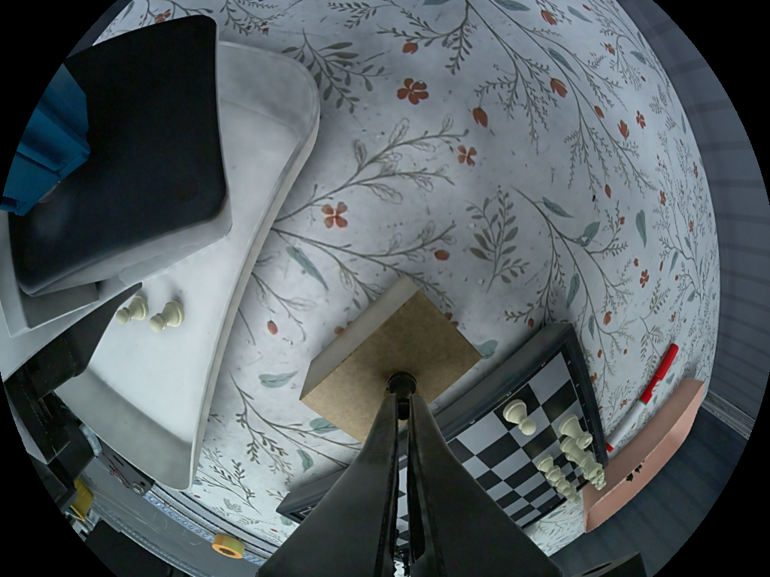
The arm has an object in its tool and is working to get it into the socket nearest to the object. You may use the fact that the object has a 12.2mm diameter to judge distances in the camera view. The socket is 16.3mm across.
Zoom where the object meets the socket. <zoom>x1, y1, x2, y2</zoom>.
<zoom>350, 330, 450, 430</zoom>
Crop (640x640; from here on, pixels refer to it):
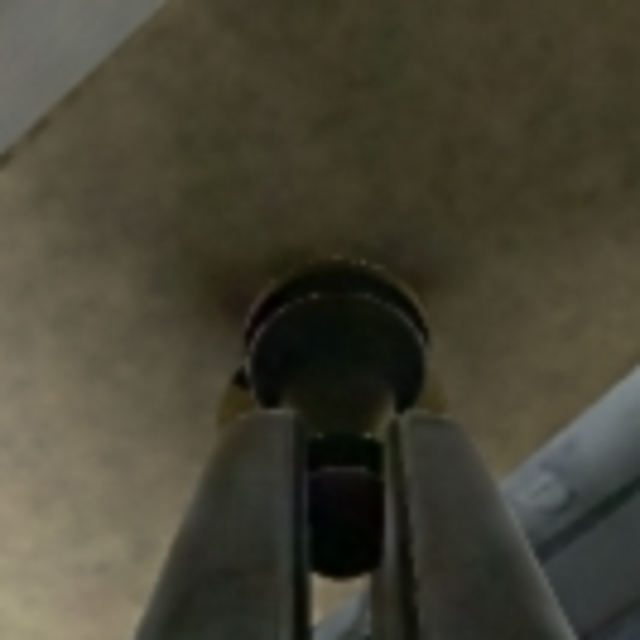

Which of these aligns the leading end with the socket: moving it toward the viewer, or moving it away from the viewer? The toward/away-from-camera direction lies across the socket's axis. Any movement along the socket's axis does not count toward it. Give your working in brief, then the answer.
Leading end at (336, 334), socket at (332, 421)
Gap along the axis ≈ 0.8 mm
Pushed straight in, it lands at (334, 327)
Its miss has a component of 90.5 px toward the viewer
Scale that way ≈ 11.72 px/mm
Offset = 90.5 / 11.72 = 7.7 mm
So: away

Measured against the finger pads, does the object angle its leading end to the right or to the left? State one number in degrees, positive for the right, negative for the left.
0

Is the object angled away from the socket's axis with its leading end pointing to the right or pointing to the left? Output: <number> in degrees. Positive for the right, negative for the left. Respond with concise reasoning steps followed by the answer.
Leading end at (336, 334)
20 mm back along its center line: (341, 517)
If it were straight, that would be at (389, 518)
The difference has a component of 46.2 px to the left
At about 17.7 px/mm, that's 46.2 / 17.7 = 2.6 mm
Its tail end leans asin(2.6 / 20) = 7° that way, so its leading end points to the right
So: 7

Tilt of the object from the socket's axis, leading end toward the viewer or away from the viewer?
away

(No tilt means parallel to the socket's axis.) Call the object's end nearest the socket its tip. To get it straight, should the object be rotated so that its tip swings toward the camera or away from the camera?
Toward the camera

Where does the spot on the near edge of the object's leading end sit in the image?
(316, 257)

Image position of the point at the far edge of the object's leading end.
(355, 406)

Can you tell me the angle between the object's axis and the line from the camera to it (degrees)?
32

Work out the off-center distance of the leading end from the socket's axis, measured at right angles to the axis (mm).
7.9
